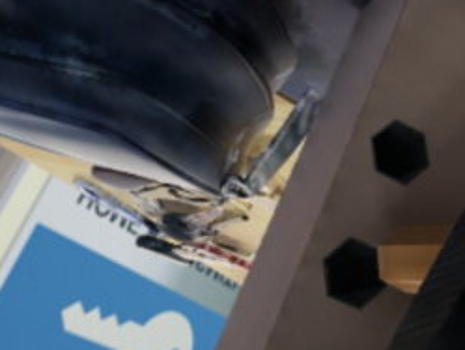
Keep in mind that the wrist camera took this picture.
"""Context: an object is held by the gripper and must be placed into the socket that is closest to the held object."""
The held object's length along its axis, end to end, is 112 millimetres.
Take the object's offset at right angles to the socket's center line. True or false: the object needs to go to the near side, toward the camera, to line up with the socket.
True

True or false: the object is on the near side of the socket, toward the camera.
False

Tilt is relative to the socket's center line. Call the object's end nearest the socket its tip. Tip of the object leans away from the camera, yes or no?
No

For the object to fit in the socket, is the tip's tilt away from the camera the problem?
No

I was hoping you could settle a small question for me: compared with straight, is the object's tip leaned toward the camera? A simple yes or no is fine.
Yes

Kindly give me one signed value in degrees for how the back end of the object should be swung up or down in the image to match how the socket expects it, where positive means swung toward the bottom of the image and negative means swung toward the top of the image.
-7°

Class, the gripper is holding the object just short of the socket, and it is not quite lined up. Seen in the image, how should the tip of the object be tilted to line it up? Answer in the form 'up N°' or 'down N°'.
down 7°

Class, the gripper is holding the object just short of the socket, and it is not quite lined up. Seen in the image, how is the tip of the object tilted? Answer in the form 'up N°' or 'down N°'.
up 7°
